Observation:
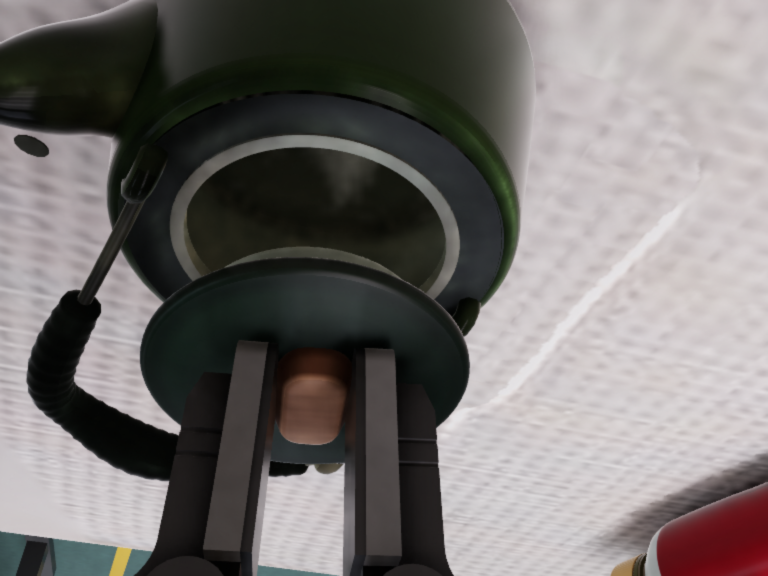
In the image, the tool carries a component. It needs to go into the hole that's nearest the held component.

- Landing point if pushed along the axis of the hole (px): [316, 272]
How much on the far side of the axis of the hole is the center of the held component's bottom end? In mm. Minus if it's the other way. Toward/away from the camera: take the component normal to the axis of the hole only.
6.6
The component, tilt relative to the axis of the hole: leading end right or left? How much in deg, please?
Left, 1.8°
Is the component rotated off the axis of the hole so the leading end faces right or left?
Left
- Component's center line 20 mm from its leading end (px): [304, 412]
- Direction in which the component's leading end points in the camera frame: [-0.02, -0.73, 0.68]
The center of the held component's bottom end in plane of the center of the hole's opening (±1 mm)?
No
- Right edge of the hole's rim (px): [444, 265]
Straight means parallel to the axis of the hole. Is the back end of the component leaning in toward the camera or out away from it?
toward
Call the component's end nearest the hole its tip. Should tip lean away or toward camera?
toward
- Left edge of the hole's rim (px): [182, 235]
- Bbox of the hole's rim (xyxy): [182, 147, 446, 329]
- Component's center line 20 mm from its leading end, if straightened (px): [301, 415]
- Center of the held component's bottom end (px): [310, 328]
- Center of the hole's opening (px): [315, 250]
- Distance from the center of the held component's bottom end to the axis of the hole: 6.7 mm
